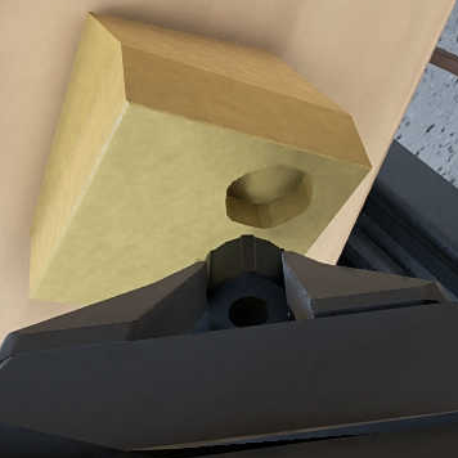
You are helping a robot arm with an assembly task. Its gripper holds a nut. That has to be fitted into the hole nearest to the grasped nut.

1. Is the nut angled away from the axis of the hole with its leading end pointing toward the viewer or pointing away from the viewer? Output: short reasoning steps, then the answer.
If it were straight, the nut would be seen about 53° from end-on
It's seen about 37° from end-on
Its back end leans 53 - 37 = 16° toward the viewer, so its leading end points away from the viewer
Final answer: away
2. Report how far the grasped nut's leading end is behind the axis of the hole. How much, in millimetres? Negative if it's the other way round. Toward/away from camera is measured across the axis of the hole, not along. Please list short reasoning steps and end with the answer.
Leading end at (247, 269), hole at (269, 197)
Gap along the axis ≈ 20.2 mm
Pushed straight in, it lands at (234, 207)
Its miss has a component of 1.8 px away from the viewer
Scale that way ≈ 2.58 px/mm
Offset = 1.8 / 2.58 = 0.7 mm
Final answer: 0.7
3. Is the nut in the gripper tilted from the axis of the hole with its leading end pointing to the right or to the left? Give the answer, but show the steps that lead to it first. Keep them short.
Leading end at (247, 269)
10 mm back along its center line: (248, 295)
If it were straight, that would be at (254, 303)
The difference has a component of 4.0 px to the left
At about 4.39 px/mm, that's 4.0 / 4.39 = 0.9 mm
Its back end leans asin(0.9 / 10) = 5° that way, so its leading end points to the right
Final answer: right
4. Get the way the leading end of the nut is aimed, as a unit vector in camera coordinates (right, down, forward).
[-0.11, -0.49, 0.86]
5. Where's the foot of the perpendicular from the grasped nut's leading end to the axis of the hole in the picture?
(285, 257)
